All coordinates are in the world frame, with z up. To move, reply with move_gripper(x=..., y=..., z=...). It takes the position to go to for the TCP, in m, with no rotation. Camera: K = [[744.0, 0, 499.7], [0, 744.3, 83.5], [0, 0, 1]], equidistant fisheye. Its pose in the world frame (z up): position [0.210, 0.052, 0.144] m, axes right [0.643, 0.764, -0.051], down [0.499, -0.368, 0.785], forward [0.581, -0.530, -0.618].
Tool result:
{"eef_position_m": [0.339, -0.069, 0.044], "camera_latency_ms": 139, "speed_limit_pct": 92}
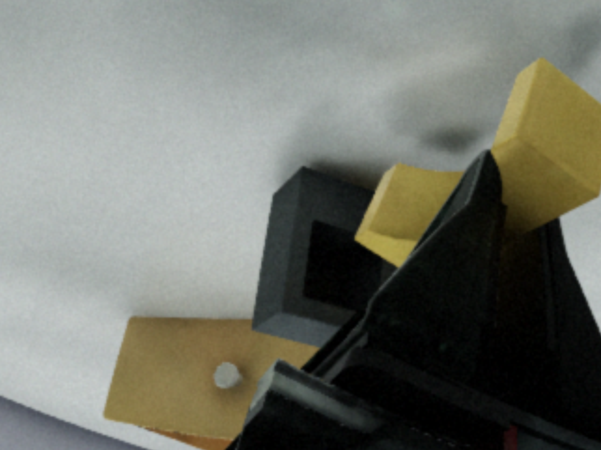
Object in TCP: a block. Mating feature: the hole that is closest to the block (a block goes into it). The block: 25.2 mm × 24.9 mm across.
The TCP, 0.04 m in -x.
move_gripper(x=0.299, y=-0.069, z=0.044)

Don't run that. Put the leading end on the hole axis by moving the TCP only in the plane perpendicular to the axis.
move_gripper(x=0.334, y=-0.070, z=0.051)
